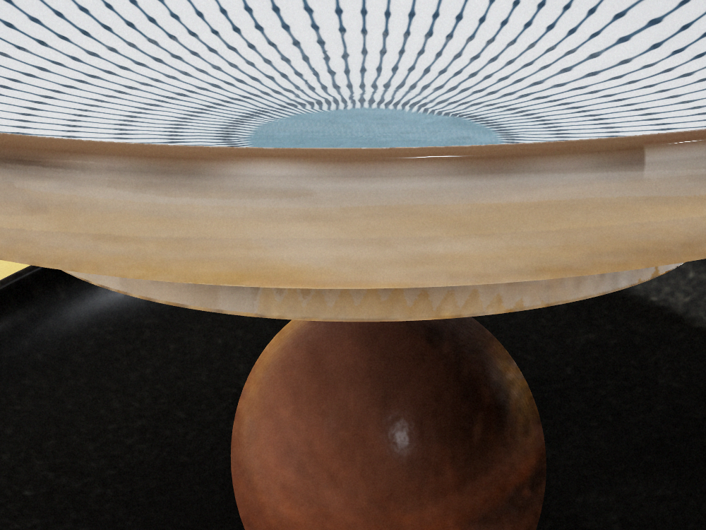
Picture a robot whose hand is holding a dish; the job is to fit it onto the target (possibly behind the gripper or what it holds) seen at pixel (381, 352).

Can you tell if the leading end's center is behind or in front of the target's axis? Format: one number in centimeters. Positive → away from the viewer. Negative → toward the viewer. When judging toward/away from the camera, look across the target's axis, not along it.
0.15
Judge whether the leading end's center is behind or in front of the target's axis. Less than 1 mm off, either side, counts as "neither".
Behind
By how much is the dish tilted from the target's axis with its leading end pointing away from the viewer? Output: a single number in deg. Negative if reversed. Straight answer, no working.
-16
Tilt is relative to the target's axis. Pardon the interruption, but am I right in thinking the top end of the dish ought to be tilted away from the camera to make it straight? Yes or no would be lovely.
No
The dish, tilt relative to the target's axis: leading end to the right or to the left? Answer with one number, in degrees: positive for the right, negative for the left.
-4
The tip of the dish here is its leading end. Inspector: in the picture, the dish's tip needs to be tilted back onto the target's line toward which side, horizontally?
Right
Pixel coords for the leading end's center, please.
(363, 213)
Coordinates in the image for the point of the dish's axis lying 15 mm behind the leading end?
(365, 96)
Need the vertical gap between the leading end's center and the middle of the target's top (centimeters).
2.06
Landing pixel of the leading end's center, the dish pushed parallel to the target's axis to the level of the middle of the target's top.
(370, 345)
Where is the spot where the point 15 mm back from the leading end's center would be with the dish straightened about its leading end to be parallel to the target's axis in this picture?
(357, 109)
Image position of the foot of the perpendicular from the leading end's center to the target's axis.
(374, 218)
